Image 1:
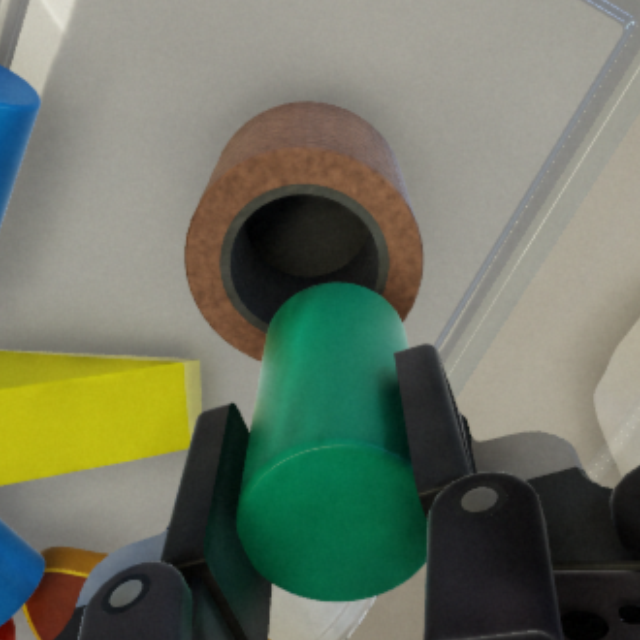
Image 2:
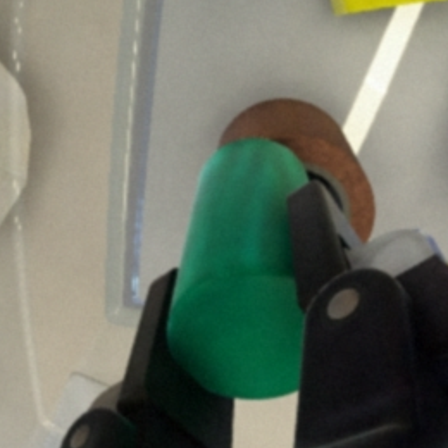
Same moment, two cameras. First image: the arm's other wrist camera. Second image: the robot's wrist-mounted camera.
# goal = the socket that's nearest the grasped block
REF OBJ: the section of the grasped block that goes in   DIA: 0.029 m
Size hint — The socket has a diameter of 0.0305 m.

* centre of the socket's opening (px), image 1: [304, 267]
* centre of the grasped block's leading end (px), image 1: [336, 344]
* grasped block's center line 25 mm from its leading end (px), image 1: [336, 406]
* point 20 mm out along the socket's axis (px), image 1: [302, 308]
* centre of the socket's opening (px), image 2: [290, 218]
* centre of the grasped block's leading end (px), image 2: [253, 189]
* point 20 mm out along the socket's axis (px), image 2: [294, 254]
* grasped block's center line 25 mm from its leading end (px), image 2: [253, 235]
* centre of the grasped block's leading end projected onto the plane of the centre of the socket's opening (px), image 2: [253, 179]
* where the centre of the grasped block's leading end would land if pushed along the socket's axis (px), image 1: [335, 329]
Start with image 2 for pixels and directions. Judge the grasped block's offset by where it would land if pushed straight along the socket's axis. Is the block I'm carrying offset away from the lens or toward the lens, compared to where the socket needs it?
It's offset toward the lens.
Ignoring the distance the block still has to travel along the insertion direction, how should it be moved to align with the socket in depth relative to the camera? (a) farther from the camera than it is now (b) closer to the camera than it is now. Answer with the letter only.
a
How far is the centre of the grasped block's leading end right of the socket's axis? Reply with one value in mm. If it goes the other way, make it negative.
-10
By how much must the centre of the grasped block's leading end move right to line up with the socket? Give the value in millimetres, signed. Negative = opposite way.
+10
